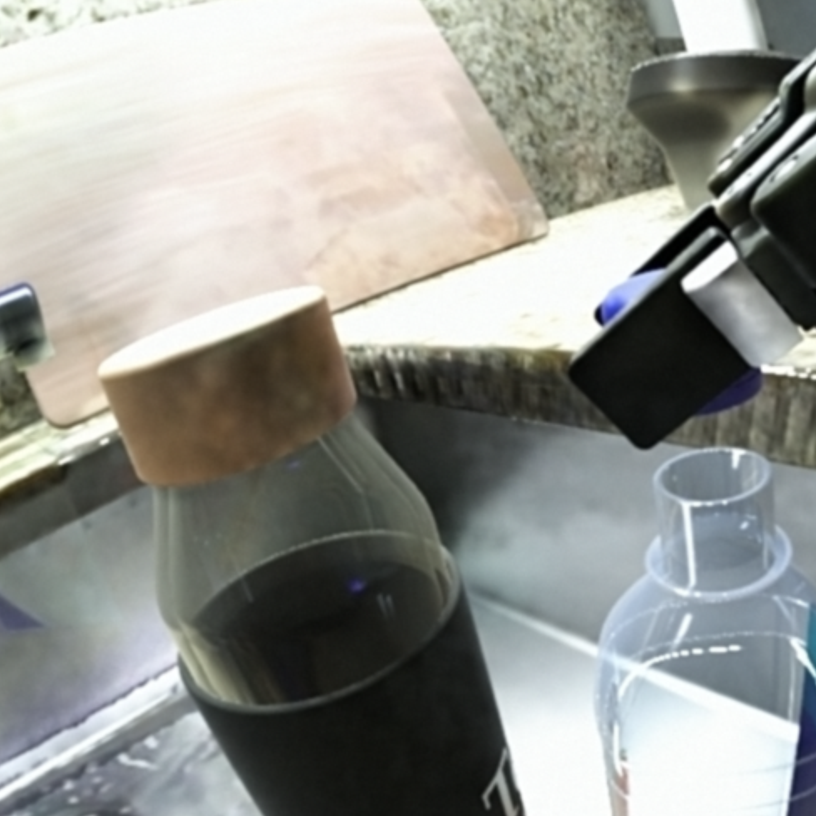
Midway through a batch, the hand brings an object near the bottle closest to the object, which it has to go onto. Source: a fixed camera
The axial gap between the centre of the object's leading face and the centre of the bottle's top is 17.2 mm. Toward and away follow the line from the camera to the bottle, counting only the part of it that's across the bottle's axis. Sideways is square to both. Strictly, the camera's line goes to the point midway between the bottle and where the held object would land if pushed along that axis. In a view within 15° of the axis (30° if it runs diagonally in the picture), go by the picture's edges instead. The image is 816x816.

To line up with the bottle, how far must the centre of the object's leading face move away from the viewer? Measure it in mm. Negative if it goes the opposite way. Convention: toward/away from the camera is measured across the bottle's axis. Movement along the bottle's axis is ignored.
-6.4
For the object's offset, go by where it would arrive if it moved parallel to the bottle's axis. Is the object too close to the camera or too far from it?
Too far
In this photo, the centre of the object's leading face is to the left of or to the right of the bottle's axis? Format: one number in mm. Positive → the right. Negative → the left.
-3.0
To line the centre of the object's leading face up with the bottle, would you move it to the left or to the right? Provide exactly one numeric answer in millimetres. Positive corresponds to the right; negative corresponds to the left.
3.0
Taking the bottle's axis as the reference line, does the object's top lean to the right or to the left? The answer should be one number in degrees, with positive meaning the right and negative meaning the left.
1
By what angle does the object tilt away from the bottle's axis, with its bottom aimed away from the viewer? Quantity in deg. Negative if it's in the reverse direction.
1
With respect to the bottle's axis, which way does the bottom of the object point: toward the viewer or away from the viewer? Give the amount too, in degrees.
away, 1 deg
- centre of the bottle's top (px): [713, 474]
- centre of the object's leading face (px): [688, 386]
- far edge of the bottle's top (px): [710, 448]
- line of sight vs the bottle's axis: 62 deg
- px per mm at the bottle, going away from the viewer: 2.3
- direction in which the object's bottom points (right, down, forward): [0.26, 0.89, 0.38]
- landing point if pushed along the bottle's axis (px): [697, 462]
